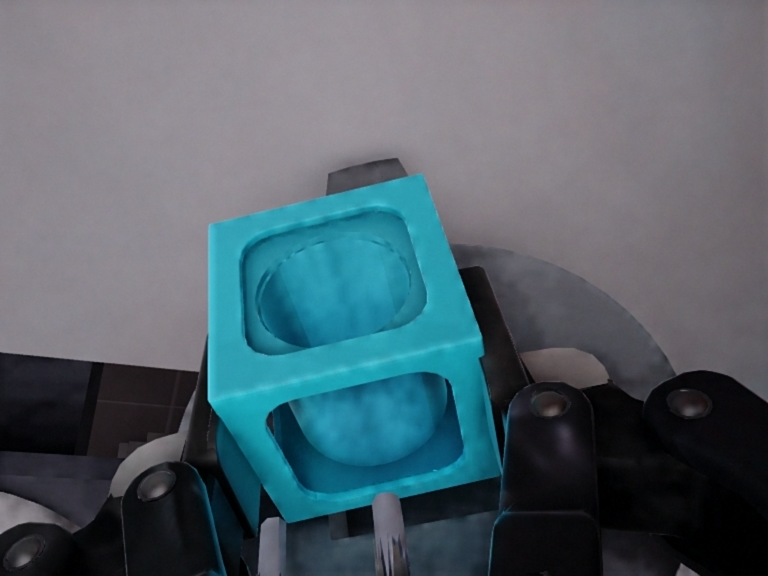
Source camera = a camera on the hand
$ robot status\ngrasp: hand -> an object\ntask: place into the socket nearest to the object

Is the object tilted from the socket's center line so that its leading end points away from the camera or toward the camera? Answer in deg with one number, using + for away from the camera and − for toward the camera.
-1.3
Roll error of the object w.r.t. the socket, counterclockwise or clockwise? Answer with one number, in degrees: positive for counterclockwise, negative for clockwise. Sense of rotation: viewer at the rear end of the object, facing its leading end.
+1.4
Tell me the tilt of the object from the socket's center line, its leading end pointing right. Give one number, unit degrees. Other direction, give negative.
+1.3
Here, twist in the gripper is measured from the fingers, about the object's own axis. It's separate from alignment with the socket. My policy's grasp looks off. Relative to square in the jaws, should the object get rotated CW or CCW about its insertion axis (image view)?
CW
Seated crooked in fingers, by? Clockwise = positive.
-2.3°
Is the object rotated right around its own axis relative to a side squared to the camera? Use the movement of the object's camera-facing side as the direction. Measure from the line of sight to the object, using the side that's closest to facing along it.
No
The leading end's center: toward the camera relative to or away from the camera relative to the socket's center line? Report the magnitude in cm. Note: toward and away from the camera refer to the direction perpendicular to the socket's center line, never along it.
0.3 cm away
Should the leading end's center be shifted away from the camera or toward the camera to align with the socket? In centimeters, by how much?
0.3 cm toward
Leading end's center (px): (375, 410)
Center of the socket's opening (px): (420, 424)
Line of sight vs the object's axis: 35.3°
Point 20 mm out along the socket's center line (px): (408, 374)
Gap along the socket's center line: 0.6 cm
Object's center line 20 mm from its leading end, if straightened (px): (359, 357)
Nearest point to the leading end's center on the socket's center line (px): (416, 410)
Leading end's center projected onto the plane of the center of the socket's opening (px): (380, 425)
